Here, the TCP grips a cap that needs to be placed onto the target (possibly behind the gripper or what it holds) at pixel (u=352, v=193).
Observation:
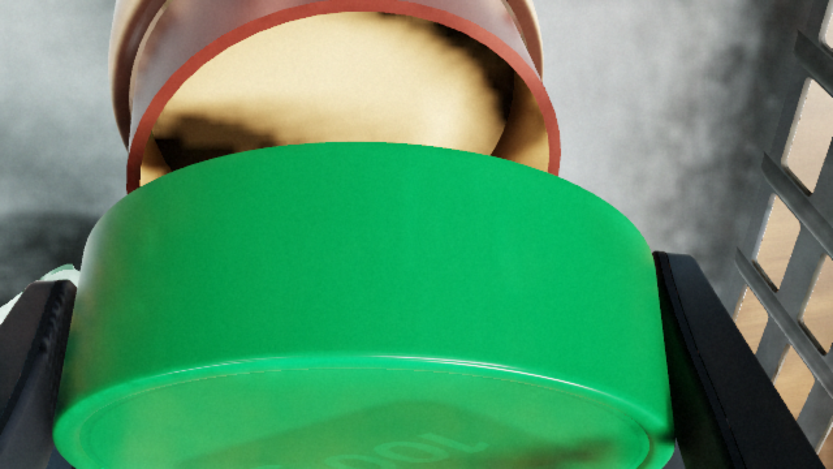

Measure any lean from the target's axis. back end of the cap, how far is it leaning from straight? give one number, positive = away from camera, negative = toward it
+16°
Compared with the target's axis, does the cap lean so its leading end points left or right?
Right
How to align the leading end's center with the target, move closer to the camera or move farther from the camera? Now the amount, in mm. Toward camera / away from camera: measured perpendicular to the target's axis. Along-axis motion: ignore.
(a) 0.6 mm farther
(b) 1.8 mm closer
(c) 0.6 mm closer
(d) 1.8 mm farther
c
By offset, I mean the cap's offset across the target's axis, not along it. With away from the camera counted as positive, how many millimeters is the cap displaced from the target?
0.6 mm
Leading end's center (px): [372, 299]
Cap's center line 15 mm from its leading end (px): [369, 419]
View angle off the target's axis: 42 deg
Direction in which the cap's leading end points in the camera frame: [0.00, -0.87, 0.49]
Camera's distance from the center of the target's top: 12.0 cm
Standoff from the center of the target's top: 19.1 mm
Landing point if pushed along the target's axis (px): [353, 196]
